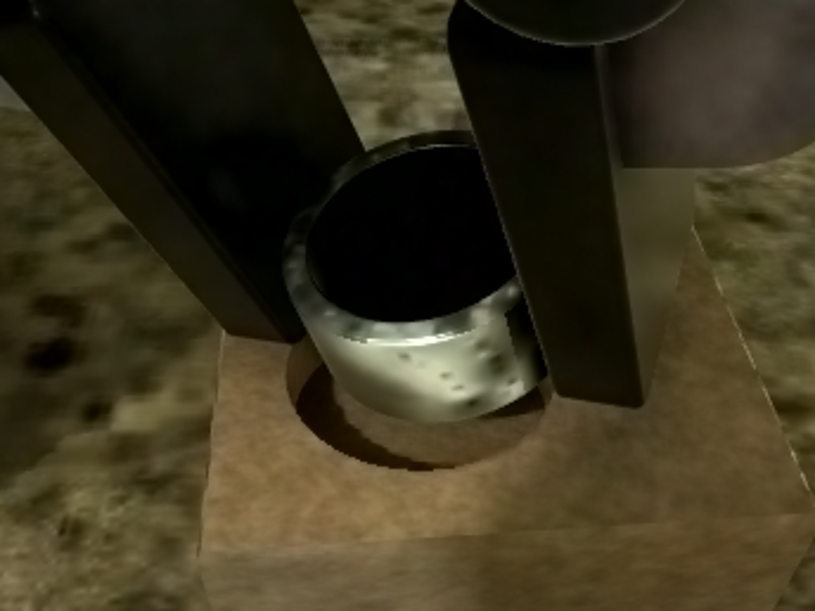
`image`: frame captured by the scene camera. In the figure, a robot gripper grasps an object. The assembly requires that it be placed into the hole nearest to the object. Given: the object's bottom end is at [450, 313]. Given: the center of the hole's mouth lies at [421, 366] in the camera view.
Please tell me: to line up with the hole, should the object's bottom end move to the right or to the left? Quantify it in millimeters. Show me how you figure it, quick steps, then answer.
Bottom at [450, 313], hole at [421, 366]
Gap along the axis ≈ 4.6 mm
Pushed straight in, it lands at [449, 350]
Its miss has a component of 27.7 px to the right
Scale that way ≈ 10.79 px/mm
Offset = 27.7 / 10.79 = 2.6 mm
Answer: 2.6 mm left

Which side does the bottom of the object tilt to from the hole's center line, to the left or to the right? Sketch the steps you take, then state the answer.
Bottom at [450, 313]
10 mm back along its center line: [424, 234]
If it were straight, that would be at [453, 221]
The difference has a component of 29.1 px to the left
At about 12.32 px/mm, that's 29.1 / 12.32 = 2.4 mm
Its top leans asin(2.4 / 10) = 14° that way, so its bottom points to the right
Answer: right

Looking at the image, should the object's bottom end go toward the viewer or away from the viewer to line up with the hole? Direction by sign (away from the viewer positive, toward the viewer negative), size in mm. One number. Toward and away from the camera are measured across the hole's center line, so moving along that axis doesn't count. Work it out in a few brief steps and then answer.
Bottom at [450, 313], hole at [421, 366]
Gap along the axis ≈ 4.6 mm
Pushed straight in, it lands at [449, 350]
Its miss has a component of 16.2 px away from the viewer
Scale that way ≈ 7.52 px/mm
Offset = 16.2 / 7.52 = 2.2 mm
Answer: -2.2

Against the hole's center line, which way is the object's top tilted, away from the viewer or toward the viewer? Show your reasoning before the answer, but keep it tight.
If it were straight, the object would be seen about 49° from end-on
It's seen about 42° from end-on
Its top leans 49 - 42 = 7° toward the viewer, so its bottom points away from the viewer
Answer: toward
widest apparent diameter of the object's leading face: 266 px
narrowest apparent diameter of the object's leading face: 198 px
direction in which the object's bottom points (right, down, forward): [0.19, 0.55, 0.82]
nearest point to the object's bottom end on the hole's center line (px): [421, 329]
